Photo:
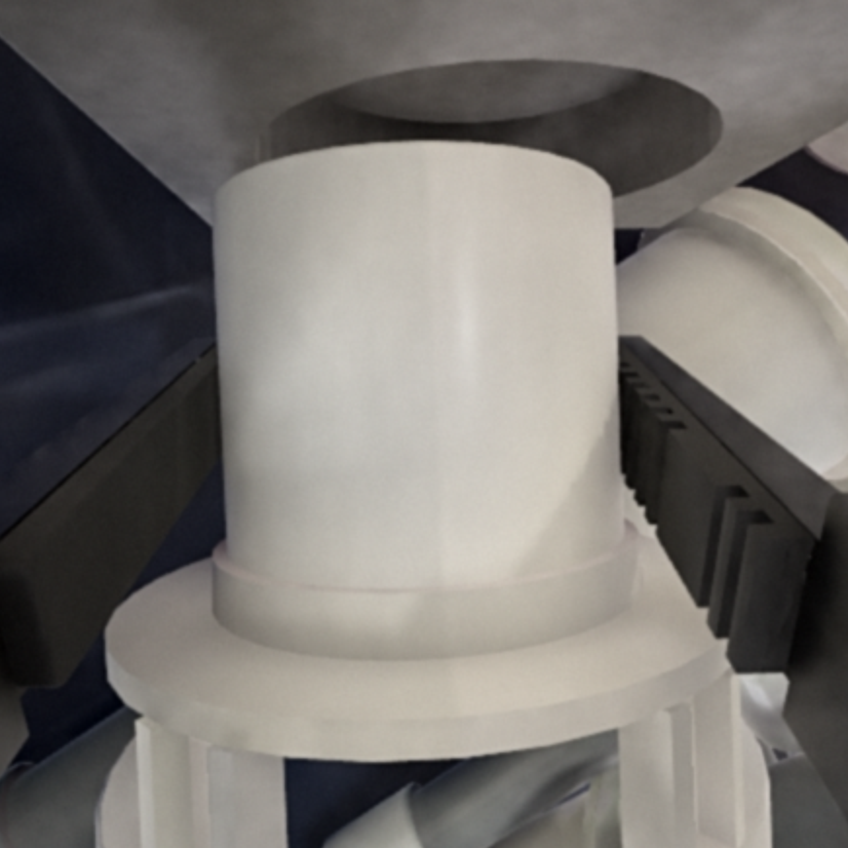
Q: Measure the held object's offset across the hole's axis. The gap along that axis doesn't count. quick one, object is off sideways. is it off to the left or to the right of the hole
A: to the left

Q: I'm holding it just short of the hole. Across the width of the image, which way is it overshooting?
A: To the left.

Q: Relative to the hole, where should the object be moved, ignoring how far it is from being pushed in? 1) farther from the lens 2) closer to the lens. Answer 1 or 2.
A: 2

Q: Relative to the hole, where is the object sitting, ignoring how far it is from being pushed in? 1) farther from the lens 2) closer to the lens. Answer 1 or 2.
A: 1

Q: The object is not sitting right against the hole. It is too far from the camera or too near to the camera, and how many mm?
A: Too far from the camera, by 3.3 mm.
